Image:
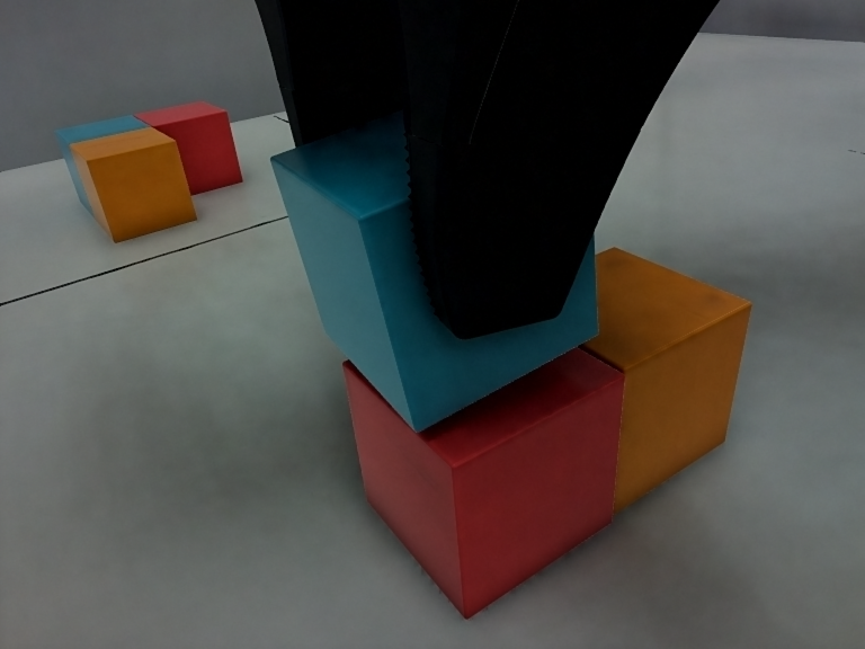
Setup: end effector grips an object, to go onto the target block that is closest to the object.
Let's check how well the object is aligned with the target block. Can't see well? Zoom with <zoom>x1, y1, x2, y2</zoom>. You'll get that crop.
<zoom>280, 160, 760, 640</zoom>
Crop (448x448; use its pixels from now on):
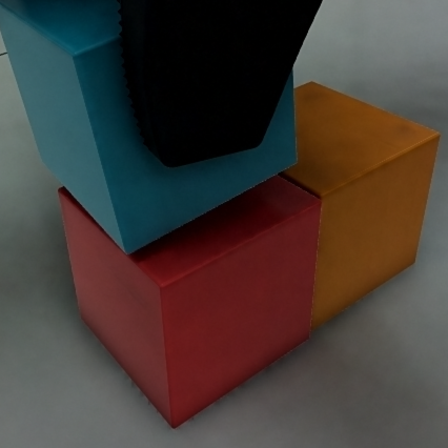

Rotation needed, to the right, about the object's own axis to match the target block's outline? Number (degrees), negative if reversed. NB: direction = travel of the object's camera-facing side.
3.9

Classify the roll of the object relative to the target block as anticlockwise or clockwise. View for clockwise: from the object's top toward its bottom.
clockwise

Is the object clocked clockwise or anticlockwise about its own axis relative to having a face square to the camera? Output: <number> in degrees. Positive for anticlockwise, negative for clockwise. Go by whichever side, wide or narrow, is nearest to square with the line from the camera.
25.8

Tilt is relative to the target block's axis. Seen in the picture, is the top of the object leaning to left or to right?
left

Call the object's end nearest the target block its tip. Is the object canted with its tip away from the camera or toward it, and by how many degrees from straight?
Tip away from the camera, 3.3°

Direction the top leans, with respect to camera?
Toward the camera.

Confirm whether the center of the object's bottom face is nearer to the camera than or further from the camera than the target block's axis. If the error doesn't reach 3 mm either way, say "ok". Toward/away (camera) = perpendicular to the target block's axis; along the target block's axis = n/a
further

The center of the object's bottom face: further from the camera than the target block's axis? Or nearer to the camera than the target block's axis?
further
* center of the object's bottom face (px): (161, 162)
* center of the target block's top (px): (183, 193)
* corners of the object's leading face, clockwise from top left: (41, 162), (186, 95), (298, 163), (127, 257)
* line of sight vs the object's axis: 55.4 degrees
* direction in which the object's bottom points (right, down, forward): [0.18, 0.82, 0.55]
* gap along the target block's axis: 0.0049 m
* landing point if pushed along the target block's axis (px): (162, 182)
